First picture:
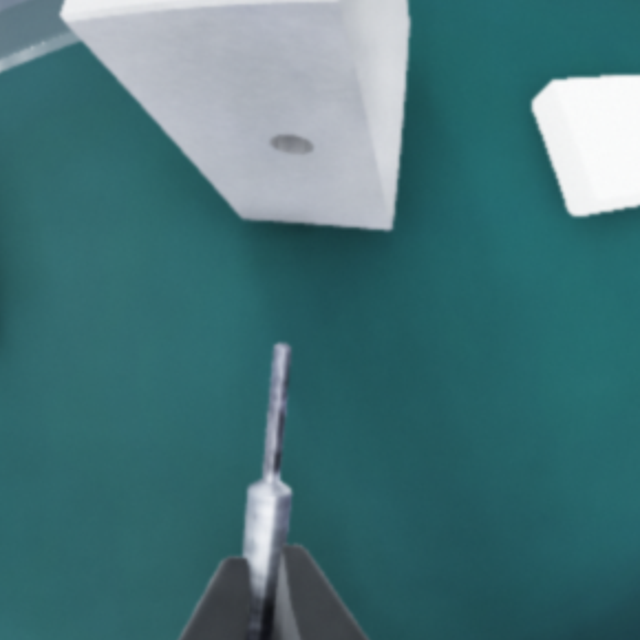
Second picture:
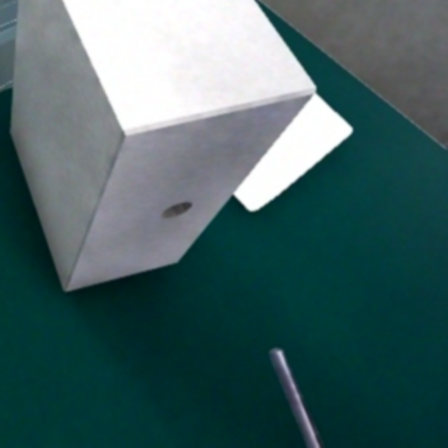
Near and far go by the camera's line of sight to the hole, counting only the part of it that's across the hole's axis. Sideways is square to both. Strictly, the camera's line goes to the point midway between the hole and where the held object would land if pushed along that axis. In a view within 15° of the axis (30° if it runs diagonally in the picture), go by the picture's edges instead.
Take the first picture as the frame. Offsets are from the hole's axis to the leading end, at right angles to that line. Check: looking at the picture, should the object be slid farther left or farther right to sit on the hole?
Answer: Farther left
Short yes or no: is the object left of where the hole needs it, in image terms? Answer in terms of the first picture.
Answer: No
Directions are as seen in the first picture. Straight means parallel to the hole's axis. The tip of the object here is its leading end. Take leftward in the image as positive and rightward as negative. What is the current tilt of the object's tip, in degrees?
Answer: 4°
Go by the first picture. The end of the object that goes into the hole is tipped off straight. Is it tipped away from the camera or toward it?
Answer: toward
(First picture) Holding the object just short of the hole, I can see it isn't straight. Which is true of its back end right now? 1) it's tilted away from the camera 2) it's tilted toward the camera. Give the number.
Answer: 1
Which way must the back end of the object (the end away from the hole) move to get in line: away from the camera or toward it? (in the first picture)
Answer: Toward it
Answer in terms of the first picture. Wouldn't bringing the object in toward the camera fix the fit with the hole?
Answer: No
